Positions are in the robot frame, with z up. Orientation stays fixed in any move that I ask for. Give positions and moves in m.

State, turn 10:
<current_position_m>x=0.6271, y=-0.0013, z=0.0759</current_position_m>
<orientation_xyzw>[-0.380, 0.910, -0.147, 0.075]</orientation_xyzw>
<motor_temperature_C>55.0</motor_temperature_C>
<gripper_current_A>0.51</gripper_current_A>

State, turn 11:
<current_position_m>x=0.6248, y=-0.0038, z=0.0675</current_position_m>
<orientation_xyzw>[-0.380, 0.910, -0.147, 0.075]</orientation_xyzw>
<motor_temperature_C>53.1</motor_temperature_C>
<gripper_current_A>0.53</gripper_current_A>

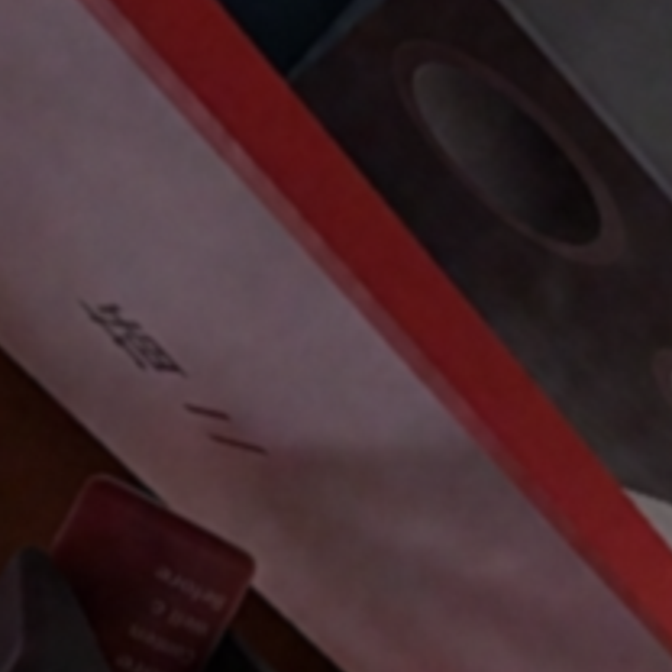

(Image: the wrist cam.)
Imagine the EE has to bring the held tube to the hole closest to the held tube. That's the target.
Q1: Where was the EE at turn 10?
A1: x=0.6271, y=-0.0013, z=0.0759
